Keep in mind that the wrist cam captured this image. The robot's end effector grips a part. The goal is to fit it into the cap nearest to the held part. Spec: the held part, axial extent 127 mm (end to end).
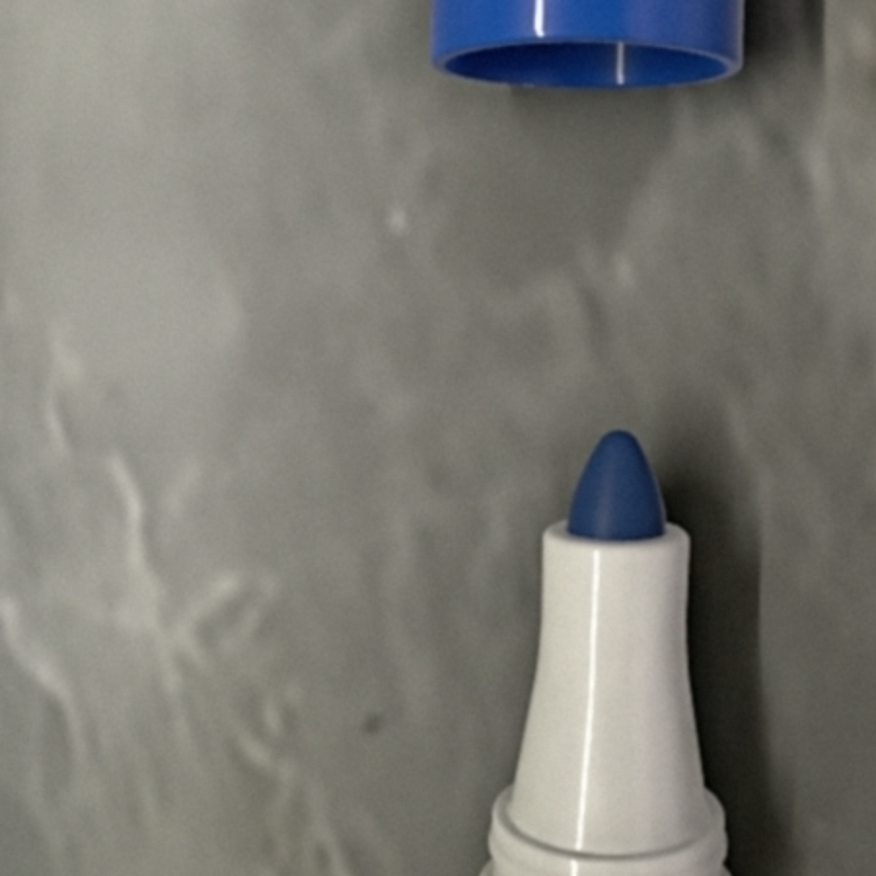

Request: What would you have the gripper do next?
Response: It's lined up and straight, so push it straight in.
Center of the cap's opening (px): (585, 66)
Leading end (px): (619, 429)
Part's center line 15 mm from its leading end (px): (610, 729)
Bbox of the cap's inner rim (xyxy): [450, 43, 719, 86]
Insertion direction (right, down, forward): [0.02, -0.95, -0.31]
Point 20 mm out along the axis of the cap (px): (580, 493)
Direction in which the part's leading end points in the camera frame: [0.04, -0.95, -0.31]
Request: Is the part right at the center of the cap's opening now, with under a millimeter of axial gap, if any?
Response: No
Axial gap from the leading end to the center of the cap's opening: 17 mm
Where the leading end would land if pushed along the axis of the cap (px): (625, 66)
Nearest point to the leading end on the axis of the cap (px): (580, 428)
